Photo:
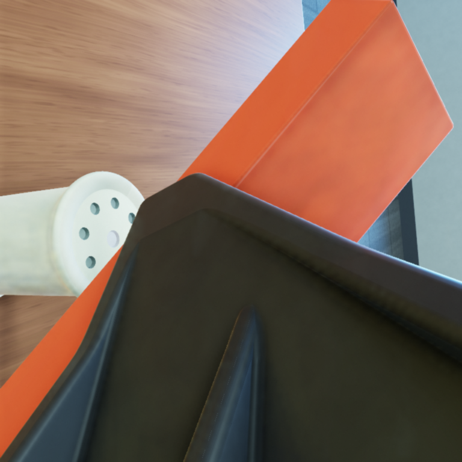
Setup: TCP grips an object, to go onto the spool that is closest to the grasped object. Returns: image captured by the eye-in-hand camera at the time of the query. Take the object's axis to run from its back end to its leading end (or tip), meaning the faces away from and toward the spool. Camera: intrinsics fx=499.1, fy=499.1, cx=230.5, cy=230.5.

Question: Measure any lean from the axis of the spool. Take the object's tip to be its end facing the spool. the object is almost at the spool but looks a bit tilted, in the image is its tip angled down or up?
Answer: its tip is angled up.
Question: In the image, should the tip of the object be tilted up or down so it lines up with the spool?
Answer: down
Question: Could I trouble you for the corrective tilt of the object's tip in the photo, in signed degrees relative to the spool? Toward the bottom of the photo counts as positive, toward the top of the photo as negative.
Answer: +24.8°
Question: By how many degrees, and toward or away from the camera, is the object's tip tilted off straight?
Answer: 28.1 degrees, away from the camera.
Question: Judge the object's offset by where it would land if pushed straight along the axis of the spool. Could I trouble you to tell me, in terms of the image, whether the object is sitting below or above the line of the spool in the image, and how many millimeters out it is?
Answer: Below, 2.2 mm
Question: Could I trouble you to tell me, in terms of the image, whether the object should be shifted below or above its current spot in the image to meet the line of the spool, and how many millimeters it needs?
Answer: Above, 2.2 mm
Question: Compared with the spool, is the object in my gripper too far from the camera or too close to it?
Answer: It's too close to the camera.
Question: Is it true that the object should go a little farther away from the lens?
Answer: Yes
